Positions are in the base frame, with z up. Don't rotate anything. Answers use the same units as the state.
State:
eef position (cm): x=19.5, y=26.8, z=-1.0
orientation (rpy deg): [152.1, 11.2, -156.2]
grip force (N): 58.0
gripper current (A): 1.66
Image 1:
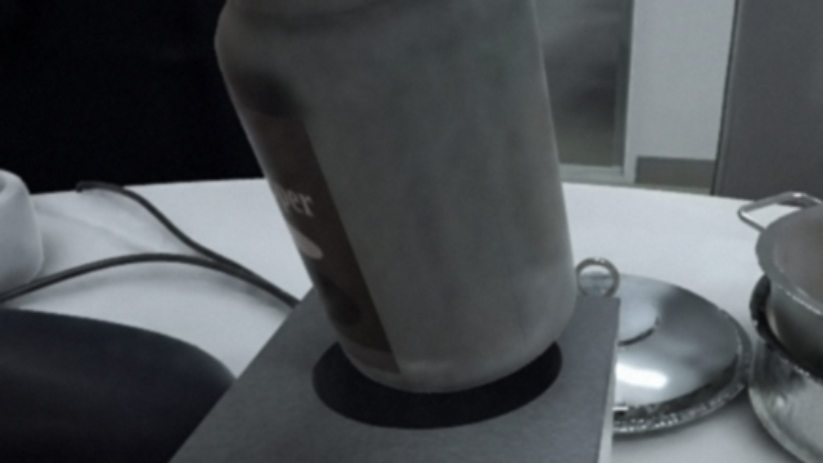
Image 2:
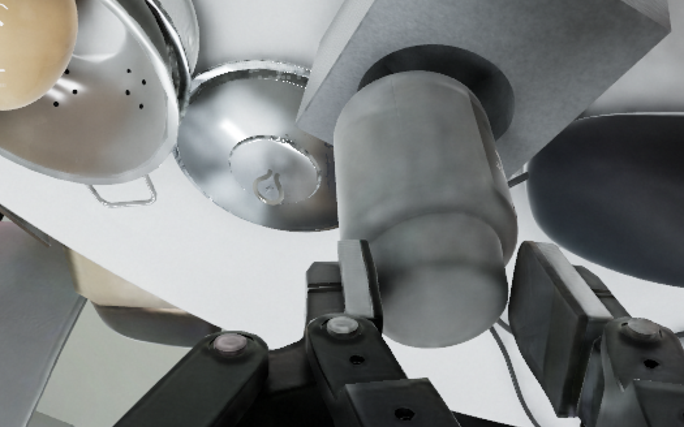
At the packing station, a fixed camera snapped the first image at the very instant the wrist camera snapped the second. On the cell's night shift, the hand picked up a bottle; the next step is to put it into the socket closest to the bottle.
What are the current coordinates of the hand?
x=19.5, y=26.8, z=-1.0

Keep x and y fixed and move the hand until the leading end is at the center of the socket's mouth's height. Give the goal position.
x=19.5, y=26.8, z=-1.6
